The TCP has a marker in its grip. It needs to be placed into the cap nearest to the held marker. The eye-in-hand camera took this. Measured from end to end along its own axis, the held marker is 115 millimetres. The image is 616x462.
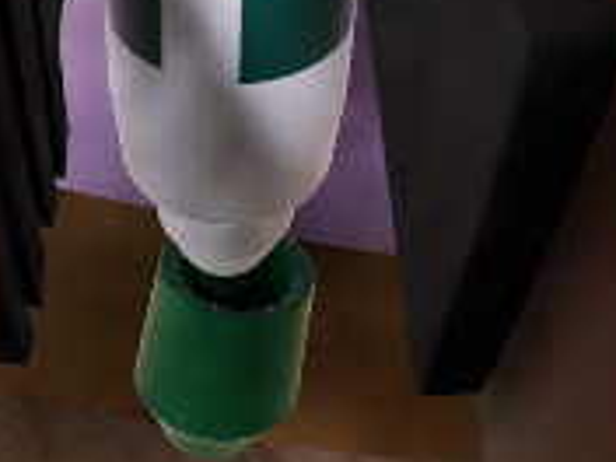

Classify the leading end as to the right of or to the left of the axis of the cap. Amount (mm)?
1.0 mm left
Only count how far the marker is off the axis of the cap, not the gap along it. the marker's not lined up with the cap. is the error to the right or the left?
to the left
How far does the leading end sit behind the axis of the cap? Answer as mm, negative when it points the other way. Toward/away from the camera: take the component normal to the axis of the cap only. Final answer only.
-6.2
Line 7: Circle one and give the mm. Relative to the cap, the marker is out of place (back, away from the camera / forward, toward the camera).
Forward, toward the camera, 6.2 mm
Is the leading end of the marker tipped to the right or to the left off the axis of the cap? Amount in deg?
5° right
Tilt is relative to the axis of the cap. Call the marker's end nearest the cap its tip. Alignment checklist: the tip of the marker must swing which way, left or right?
left
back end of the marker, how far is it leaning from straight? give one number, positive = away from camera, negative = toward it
-12°
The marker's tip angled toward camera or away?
away
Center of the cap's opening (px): (237, 266)
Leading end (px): (223, 287)
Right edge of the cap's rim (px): (299, 276)
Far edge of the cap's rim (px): (244, 228)
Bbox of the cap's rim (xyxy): [176, 227, 299, 309]
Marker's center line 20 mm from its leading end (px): (226, 156)
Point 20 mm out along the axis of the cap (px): (265, 115)
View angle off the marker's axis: 34°
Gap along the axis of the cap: 2.8 mm
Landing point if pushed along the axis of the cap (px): (220, 306)
